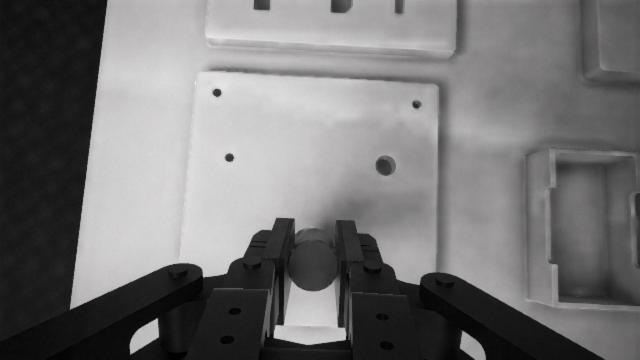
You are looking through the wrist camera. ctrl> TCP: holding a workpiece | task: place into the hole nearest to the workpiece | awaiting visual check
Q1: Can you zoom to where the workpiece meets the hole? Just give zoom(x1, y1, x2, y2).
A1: zoom(260, 190, 360, 290)
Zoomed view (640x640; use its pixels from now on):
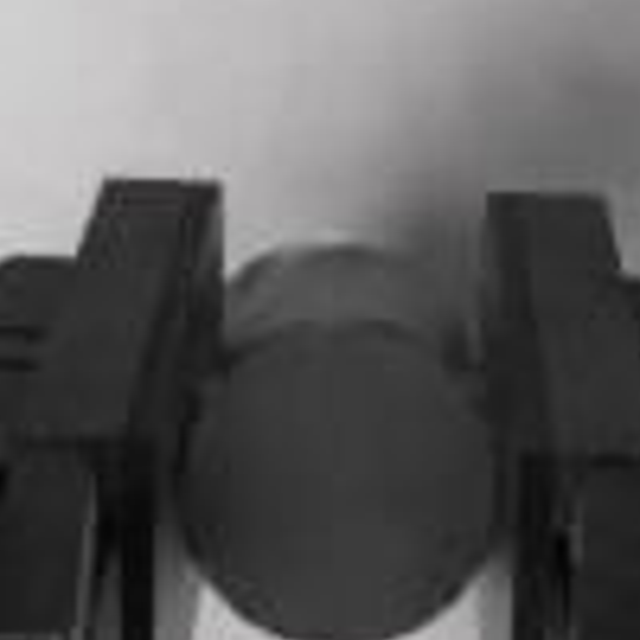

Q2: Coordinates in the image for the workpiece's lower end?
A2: (349, 365)

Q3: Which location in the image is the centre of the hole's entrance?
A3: (318, 366)

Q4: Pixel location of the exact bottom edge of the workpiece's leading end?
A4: (349, 487)

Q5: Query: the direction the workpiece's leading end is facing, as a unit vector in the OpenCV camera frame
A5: [0.00, 0.04, 1.00]

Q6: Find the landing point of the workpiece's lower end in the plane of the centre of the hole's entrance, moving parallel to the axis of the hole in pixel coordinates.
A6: (348, 364)

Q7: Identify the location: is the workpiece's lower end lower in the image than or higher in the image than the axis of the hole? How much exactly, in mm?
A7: 0.2 mm higher

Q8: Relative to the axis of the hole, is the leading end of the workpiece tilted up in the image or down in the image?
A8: Up

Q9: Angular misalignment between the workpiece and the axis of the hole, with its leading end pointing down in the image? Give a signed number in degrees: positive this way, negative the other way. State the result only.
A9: -5

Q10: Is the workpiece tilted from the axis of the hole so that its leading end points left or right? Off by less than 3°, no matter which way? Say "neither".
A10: neither

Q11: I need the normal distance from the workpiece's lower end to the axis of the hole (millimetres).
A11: 2.0
